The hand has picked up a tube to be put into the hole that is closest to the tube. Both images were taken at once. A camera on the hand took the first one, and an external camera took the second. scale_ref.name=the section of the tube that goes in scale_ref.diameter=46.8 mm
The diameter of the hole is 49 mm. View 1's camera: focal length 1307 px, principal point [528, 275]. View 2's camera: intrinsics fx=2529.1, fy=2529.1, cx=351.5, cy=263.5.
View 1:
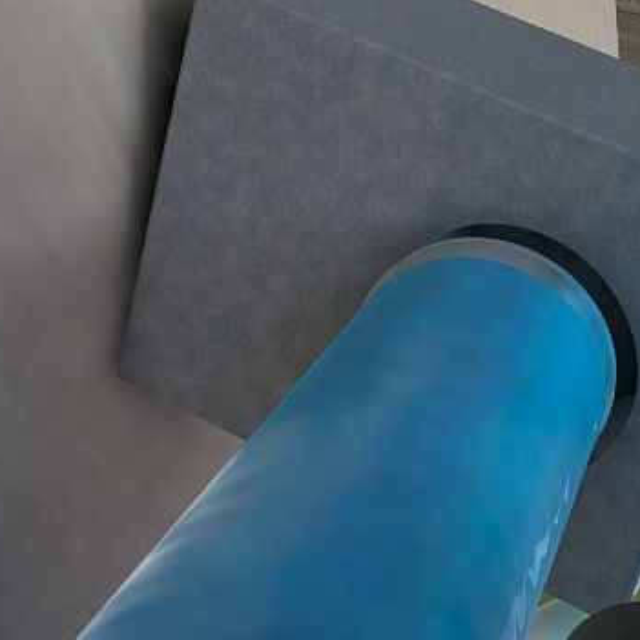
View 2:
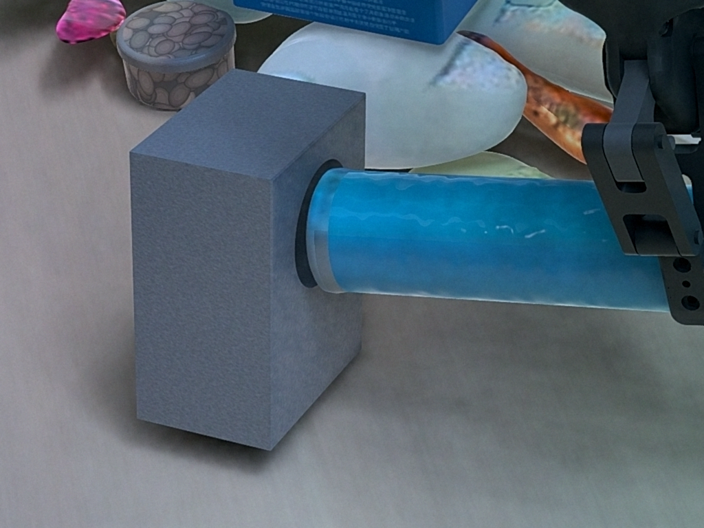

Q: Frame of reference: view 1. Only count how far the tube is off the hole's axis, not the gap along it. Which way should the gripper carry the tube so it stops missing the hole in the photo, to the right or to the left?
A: It should carry it to the right.
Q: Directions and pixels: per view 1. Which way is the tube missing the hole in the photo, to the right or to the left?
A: It's missing it to the left.
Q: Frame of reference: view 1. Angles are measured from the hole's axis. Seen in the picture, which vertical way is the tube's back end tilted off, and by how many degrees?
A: Down, 3.9°
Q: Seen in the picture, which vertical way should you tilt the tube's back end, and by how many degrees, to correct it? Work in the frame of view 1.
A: Up, 3.9°
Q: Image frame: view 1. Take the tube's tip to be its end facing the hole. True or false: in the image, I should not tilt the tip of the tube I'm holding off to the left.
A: True
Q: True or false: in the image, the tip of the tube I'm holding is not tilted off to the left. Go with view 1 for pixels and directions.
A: False
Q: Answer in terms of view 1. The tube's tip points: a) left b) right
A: a
